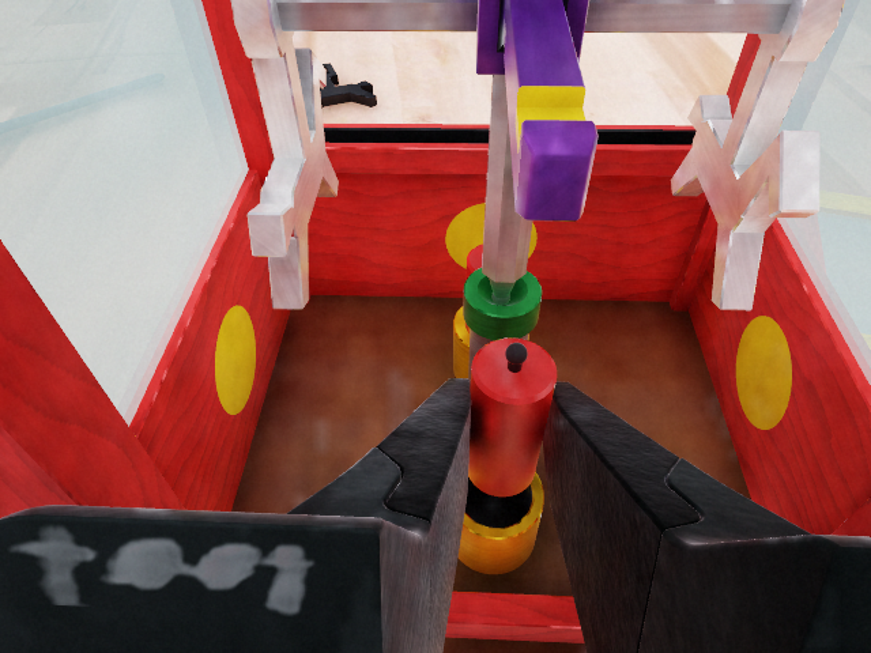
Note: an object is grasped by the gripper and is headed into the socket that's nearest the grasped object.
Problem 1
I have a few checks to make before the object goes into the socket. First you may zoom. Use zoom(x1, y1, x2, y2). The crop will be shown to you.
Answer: zoom(380, 310, 650, 580)
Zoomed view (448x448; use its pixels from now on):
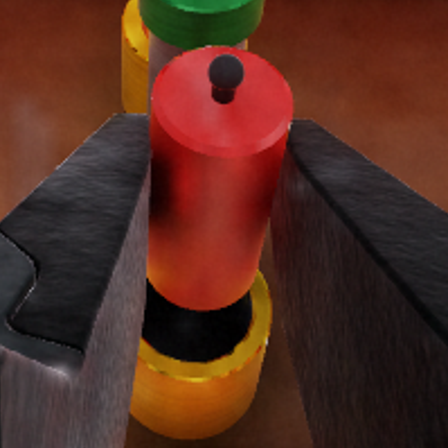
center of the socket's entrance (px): [191, 302]
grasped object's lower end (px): [199, 260]
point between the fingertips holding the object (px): [207, 163]
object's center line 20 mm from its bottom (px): [212, 165]
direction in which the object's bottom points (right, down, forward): [0.01, 0.68, 0.74]
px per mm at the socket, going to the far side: 7.3
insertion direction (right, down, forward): [0.02, 0.68, 0.73]
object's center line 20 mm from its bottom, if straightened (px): [210, 163]
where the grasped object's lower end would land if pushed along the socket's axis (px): [196, 284]

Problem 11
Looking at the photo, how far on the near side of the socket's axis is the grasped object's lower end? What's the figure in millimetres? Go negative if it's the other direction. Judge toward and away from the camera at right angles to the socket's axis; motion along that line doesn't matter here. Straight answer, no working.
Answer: -2.6

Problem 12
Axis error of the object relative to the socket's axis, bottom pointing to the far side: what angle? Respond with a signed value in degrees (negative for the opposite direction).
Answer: 0
